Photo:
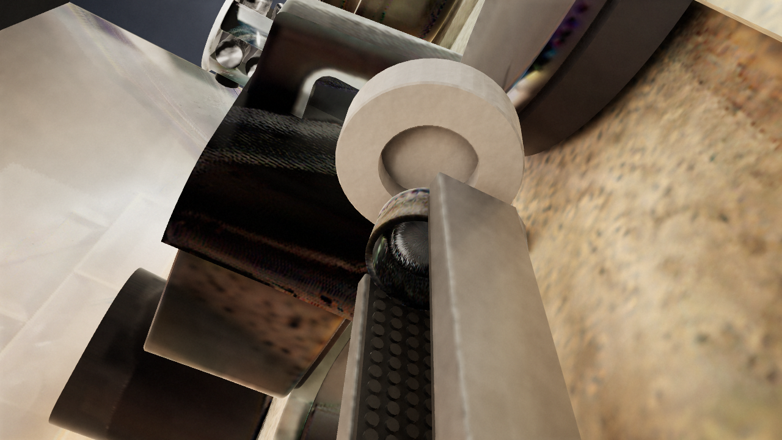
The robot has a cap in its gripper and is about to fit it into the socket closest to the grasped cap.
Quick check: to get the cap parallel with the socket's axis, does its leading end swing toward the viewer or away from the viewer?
Toward
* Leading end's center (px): (431,233)
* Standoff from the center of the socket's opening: 29.0 mm
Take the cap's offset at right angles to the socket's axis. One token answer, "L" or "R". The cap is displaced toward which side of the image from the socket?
R
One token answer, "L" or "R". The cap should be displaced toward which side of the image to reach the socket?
L
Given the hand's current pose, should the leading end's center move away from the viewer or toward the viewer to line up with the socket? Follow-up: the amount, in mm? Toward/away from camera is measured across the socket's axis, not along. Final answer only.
0.4 mm toward
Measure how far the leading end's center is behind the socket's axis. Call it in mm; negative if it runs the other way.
0.4
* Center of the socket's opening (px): (428,169)
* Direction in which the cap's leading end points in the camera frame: [0.22, -0.56, 0.80]
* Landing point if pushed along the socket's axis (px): (435,171)
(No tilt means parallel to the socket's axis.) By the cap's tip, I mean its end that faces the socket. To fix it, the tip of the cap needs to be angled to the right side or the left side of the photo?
It needs to be angled to the left side.
